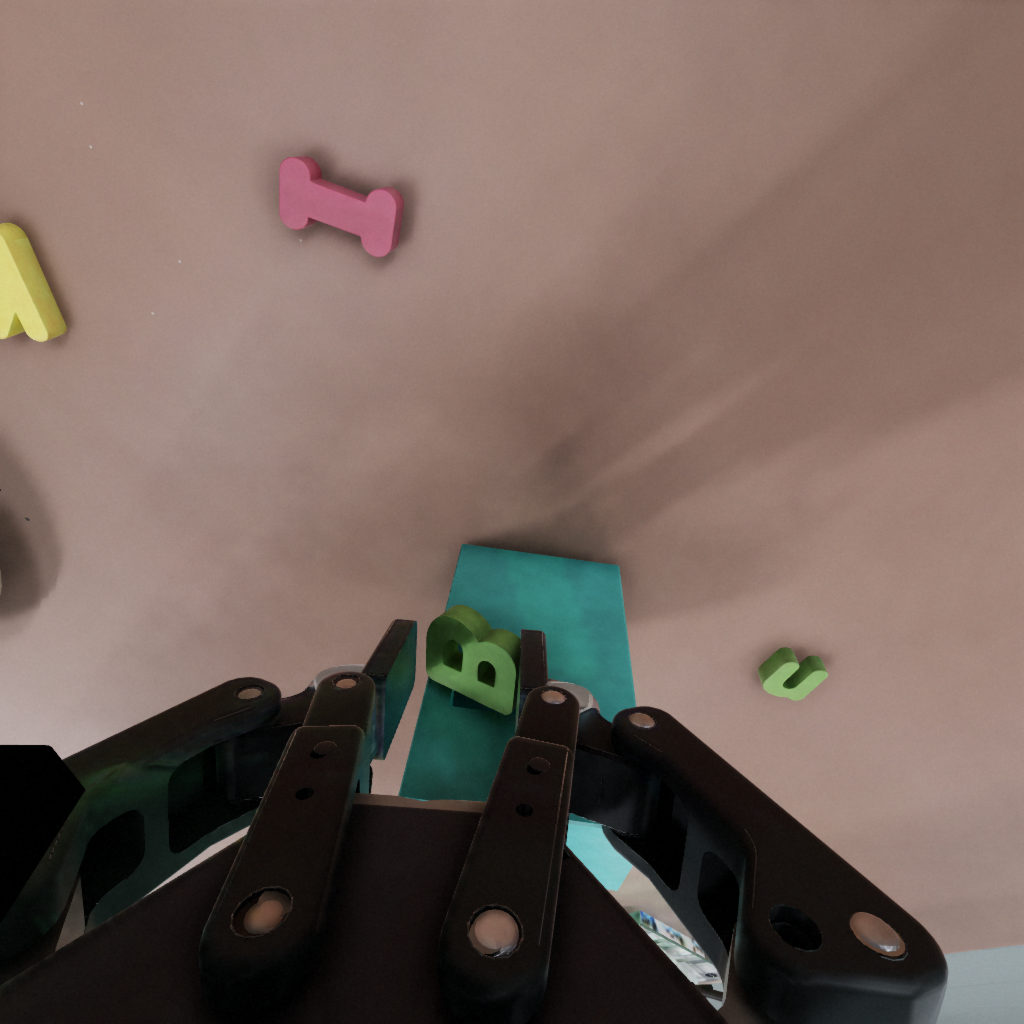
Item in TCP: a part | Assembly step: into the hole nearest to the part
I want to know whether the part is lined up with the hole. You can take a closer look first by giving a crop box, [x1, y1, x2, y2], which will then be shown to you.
[340, 550, 600, 810]
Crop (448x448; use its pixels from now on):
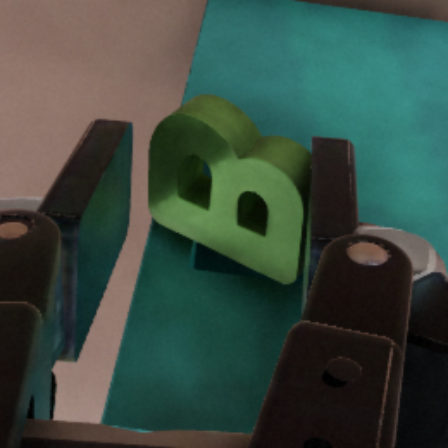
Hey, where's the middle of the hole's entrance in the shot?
[280, 258]
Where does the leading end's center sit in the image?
[230, 239]
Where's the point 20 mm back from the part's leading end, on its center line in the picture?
[239, 145]
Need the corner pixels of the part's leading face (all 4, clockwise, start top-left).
[148, 219], [175, 195], [314, 261], [292, 289]
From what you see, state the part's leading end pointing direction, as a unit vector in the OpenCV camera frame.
[-0.11, 0.92, 0.37]
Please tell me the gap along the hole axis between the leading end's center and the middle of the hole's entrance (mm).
3.7 mm
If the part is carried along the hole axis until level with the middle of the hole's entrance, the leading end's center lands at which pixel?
[228, 252]
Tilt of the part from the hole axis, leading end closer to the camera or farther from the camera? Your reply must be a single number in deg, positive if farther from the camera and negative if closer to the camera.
-15
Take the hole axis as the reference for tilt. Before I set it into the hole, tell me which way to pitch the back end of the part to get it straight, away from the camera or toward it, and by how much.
Toward the camera by 15°
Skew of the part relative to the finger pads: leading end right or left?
Left
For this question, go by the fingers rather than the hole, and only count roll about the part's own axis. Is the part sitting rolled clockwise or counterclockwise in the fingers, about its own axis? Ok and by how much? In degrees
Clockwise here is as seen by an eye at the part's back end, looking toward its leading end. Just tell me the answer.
Clockwise, 27 deg
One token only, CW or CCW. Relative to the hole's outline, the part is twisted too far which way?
CW
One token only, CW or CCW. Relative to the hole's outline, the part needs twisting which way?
CCW
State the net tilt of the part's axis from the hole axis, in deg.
15 deg
